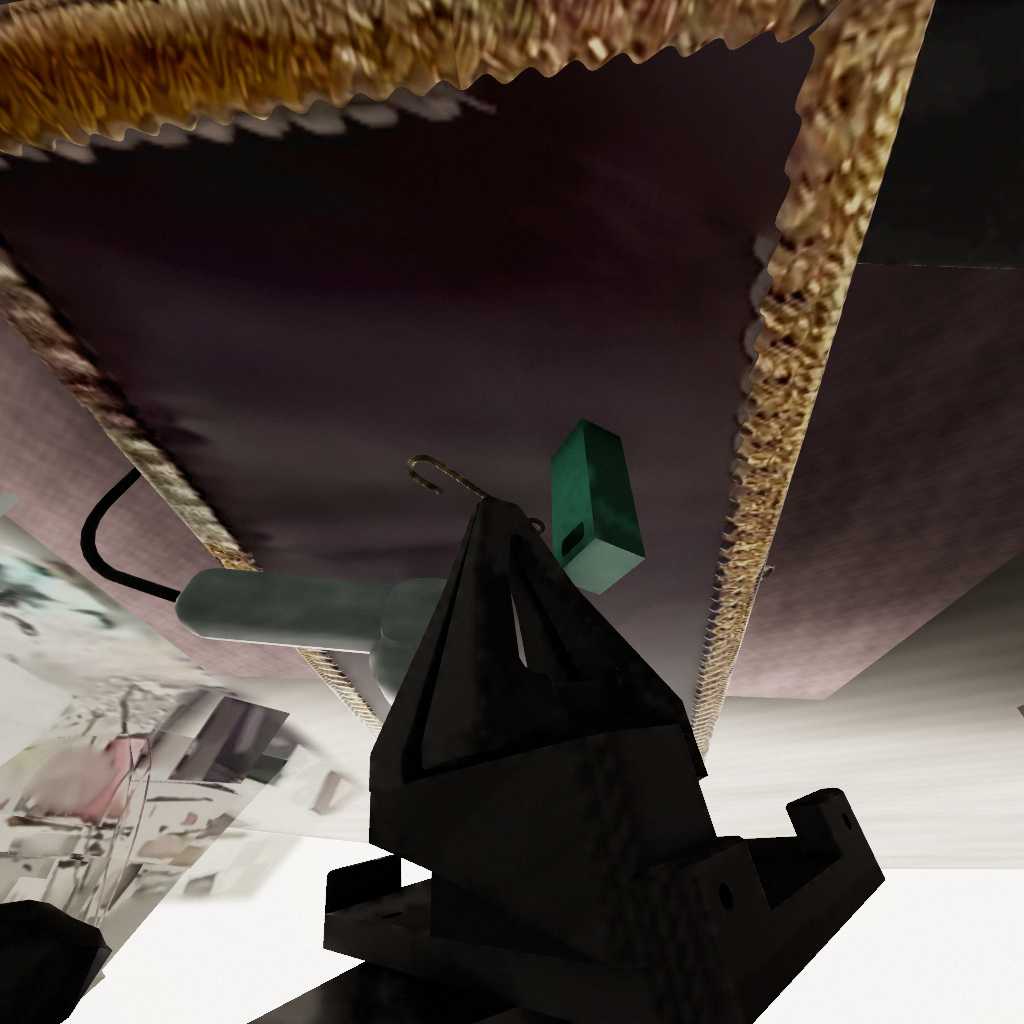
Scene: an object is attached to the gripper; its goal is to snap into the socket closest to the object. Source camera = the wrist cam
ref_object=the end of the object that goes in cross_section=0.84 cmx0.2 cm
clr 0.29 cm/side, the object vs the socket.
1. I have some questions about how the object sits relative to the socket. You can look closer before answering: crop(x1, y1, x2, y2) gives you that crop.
crop(510, 500, 610, 600)
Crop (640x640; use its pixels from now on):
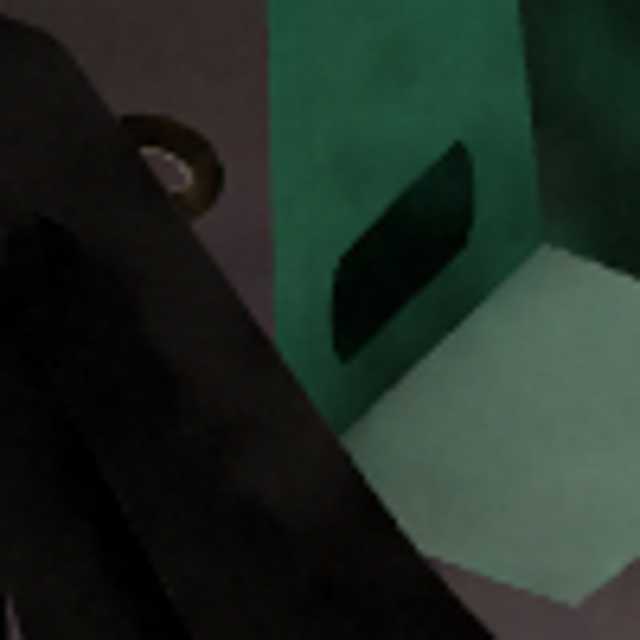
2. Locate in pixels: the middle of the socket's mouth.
(400, 251)
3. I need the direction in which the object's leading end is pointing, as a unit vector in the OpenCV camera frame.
[0.80, 0.50, 0.35]
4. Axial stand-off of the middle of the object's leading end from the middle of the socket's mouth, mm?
10.5 mm
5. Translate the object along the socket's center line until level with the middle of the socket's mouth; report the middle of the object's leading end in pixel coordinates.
(372, 275)
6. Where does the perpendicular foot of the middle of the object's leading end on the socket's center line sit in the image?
(233, 185)
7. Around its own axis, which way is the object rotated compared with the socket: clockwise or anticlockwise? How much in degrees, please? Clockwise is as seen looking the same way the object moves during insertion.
2° clockwise
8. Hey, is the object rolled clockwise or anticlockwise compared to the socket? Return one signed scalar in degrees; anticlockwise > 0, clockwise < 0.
-2
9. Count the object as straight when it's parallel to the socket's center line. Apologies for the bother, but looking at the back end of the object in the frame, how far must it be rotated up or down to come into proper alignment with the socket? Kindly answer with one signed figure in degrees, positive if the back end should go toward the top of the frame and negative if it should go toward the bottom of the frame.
-10°
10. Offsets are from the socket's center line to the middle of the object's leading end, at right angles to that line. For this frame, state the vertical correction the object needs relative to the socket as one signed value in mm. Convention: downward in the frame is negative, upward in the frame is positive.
+1.8 mm
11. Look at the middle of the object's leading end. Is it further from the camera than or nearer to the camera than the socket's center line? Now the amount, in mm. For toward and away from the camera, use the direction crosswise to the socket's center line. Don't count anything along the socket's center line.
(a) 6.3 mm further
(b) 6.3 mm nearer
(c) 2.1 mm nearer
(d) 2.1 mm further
d
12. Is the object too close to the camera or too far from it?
Too far
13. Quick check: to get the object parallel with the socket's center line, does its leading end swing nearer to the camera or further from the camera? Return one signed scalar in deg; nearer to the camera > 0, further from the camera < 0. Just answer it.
+3
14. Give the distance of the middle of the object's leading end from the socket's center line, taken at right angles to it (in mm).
2.7
